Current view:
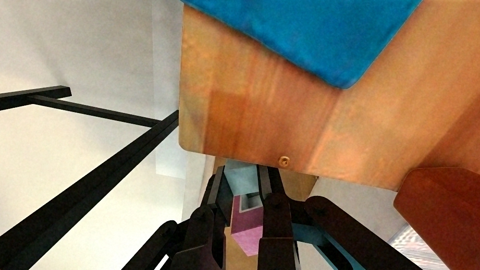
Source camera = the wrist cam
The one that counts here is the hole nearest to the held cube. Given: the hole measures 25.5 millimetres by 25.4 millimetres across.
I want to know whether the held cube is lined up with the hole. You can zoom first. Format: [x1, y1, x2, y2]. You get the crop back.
[210, 140, 310, 240]
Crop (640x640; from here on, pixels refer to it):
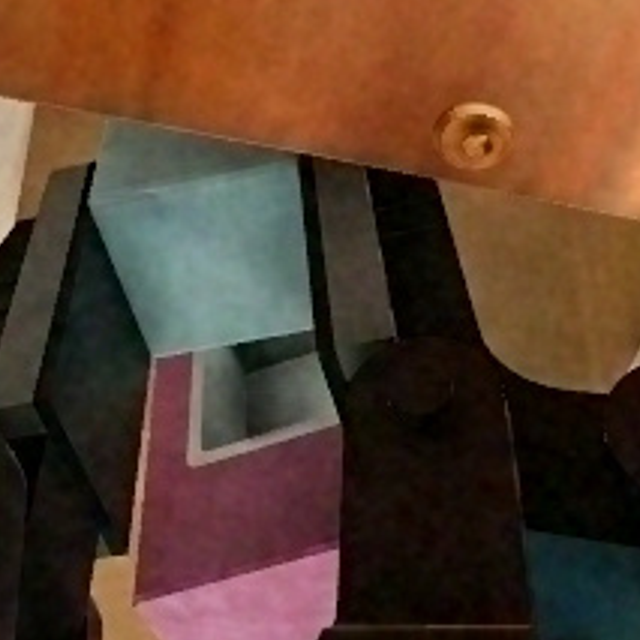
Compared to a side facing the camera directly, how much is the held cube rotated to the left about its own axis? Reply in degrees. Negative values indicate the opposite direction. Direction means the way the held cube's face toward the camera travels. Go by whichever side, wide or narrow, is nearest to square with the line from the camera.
13.4
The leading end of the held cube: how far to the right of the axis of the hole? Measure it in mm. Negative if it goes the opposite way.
1.2
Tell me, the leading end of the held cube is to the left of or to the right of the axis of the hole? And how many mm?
right, 1.2 mm
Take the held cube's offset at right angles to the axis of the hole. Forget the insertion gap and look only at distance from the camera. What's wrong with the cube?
Too close to the camera.
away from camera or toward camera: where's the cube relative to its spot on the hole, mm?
toward camera, 7.1 mm
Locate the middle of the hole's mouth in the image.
(284, 350)
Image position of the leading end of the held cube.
(249, 273)
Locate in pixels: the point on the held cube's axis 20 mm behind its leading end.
(204, 146)
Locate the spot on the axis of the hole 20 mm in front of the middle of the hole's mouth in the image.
(223, 248)
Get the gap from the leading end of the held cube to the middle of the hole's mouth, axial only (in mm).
19.8 mm
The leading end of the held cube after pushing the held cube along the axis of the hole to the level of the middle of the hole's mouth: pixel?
(311, 378)
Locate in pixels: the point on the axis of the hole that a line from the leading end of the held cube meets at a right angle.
(224, 249)
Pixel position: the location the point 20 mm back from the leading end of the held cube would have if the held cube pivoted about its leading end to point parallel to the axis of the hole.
(178, 155)
